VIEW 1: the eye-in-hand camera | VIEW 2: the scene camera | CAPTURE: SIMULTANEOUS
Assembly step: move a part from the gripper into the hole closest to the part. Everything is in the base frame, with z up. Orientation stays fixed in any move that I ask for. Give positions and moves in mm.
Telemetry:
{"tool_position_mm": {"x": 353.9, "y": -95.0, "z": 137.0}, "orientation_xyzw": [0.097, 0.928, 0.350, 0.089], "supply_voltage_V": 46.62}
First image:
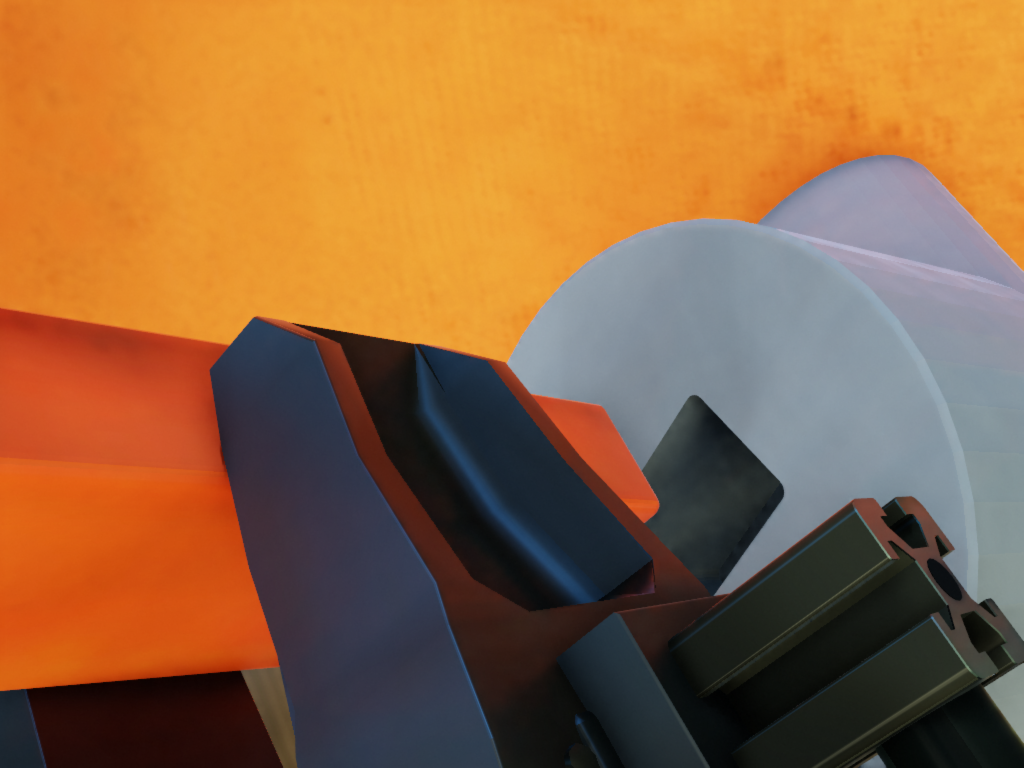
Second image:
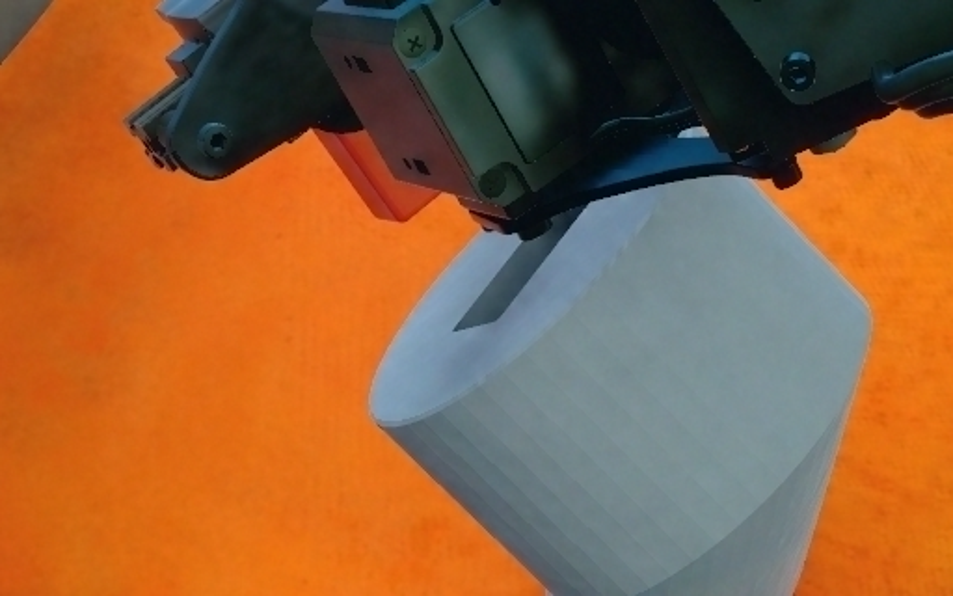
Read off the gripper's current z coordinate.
137.0 mm
